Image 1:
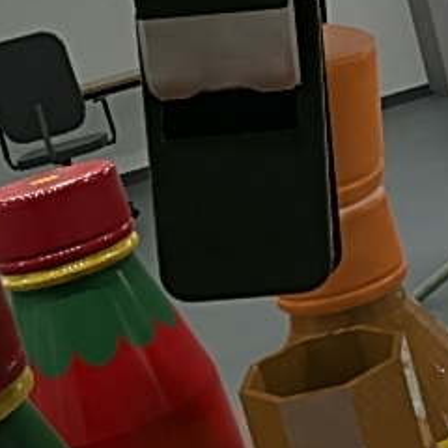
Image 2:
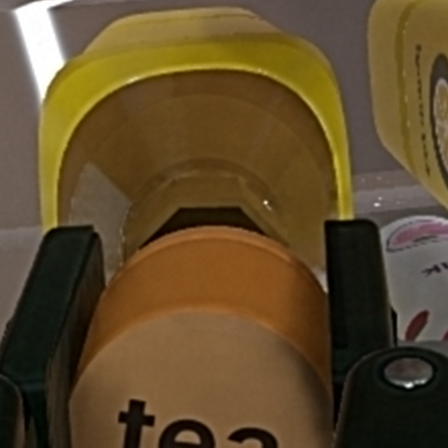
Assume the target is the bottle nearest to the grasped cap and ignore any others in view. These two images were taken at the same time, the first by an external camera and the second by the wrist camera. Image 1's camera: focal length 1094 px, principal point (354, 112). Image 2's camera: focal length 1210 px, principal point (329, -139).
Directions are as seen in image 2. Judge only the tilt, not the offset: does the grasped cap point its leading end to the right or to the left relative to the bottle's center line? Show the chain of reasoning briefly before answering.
Leading end at (215, 338)
20 mm back along its center line: (201, 435)
If it were straight, that would be at (222, 395)
The difference has a component of 25.3 px to the left
At about 9.15 px/mm, that's 25.3 / 9.15 = 2.8 mm
Its back end leans asin(2.8 / 20) = 8° that way, so its leading end points to the right
So: Right
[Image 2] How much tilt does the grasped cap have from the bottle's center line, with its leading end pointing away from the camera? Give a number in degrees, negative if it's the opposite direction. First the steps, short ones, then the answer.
Leading end at (215, 338)
20 mm back along its center line: (201, 435)
If it were straight, that would be at (222, 395)
The difference has a component of 37.2 px further from the camera
At about 9.24 px/mm, that's 37.2 / 9.24 = 4.0 mm
Its back end leans asin(4.0 / 20) = 12° that way, so its leading end points nearer to the camera
So: -12
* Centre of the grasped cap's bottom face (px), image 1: (275, 185)
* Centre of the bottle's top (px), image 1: (322, 361)
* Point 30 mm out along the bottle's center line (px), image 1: (268, 166)
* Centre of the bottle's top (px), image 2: (207, 279)
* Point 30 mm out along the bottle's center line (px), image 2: (215, 344)
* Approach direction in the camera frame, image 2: [-0.13, 0.07, 0.99]
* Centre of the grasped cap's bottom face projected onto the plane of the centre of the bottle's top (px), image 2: (209, 280)
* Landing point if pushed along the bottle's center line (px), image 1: (323, 360)
